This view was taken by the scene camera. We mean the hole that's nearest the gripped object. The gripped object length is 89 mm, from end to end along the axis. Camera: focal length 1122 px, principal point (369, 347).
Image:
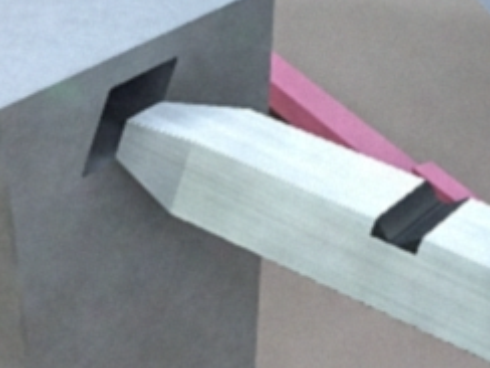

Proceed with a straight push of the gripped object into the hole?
No. Tilt the gripped object's tail end 3 deg toward the bottom of the picture, pivoting on its leading end. Shift the gripped object 1.0 mm toward the top of the picture and 1.1 mm toward the viewer. Then push it straight in.
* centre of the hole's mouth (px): (130, 116)
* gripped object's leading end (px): (137, 129)
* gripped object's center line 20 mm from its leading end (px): (261, 182)
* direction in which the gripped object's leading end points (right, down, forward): [-0.83, -0.40, 0.40]
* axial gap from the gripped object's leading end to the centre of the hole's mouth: 0.9 mm
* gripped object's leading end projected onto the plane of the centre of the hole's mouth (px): (131, 126)
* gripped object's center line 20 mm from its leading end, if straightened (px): (260, 191)
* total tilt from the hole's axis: 3 deg
